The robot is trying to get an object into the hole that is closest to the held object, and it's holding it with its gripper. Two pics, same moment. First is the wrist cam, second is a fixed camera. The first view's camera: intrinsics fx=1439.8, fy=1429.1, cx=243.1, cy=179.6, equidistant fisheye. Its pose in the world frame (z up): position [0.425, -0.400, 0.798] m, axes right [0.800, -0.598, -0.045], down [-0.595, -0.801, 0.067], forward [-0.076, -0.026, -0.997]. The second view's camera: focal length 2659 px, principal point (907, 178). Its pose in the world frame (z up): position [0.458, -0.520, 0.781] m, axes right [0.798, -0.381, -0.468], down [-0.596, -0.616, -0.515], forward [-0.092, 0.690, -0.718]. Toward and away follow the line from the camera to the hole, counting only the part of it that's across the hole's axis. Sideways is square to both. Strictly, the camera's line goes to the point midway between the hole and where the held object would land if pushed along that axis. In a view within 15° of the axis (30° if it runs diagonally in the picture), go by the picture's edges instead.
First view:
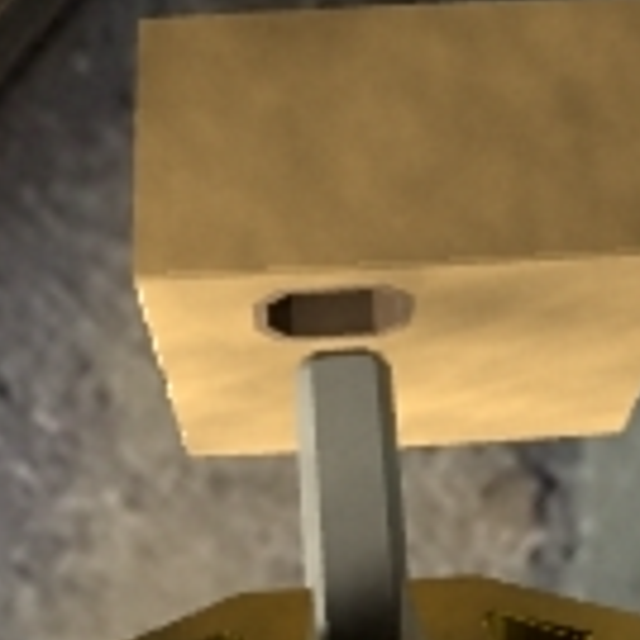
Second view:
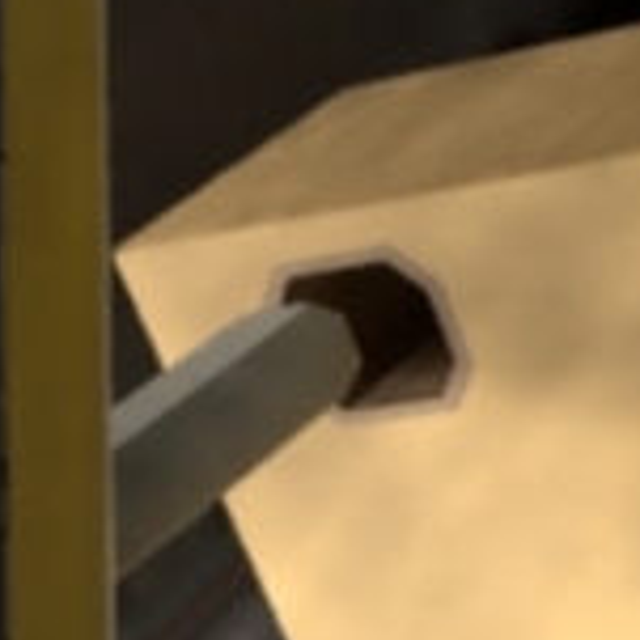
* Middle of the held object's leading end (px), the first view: (341, 356)
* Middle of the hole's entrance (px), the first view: (333, 314)
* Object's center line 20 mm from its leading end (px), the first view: (358, 611)
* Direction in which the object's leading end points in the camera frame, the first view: [-0.03, -0.84, 0.54]
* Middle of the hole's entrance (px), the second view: (365, 337)
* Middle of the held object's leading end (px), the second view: (311, 341)
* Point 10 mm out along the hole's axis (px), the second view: (259, 427)
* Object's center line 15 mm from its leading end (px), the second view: (134, 476)
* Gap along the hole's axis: 4 mm
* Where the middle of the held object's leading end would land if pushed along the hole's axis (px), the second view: (357, 304)
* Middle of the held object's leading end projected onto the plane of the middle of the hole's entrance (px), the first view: (338, 303)
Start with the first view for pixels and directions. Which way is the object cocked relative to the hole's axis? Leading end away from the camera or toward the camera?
Away
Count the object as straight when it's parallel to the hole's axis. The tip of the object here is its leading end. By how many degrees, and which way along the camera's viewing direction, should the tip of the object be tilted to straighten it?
2° toward the camera
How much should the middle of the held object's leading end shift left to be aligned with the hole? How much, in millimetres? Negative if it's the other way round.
0
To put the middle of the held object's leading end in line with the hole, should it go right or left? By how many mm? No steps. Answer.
0 mm
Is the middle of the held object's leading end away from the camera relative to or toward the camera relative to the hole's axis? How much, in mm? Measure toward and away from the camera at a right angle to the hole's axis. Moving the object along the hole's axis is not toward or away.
Toward, 2 mm
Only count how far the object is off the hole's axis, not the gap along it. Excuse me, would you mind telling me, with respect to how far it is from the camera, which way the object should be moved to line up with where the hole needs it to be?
Farther from the camera
